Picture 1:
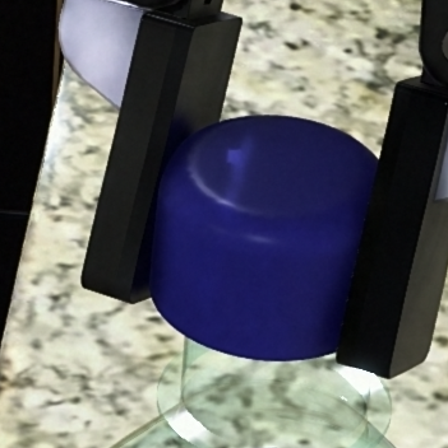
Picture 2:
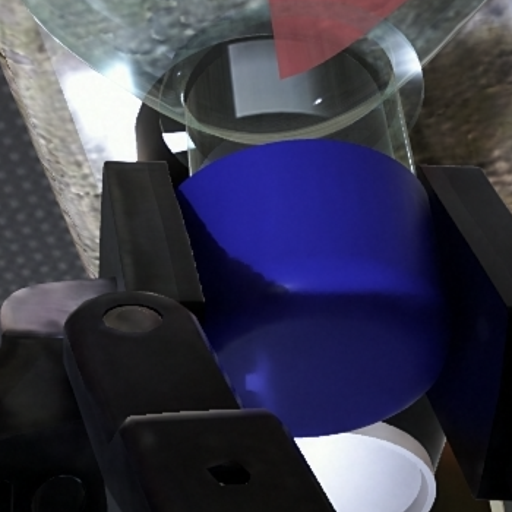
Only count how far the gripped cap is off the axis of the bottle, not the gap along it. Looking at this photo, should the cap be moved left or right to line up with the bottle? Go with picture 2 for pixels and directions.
It should be moved right.
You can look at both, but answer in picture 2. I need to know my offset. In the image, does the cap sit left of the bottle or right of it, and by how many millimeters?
Left of it, 2.1 mm
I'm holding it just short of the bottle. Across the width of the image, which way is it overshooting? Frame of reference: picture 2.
To the left.
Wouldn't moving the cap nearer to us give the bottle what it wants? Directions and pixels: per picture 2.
Yes
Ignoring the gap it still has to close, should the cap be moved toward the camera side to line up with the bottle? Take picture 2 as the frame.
Yes
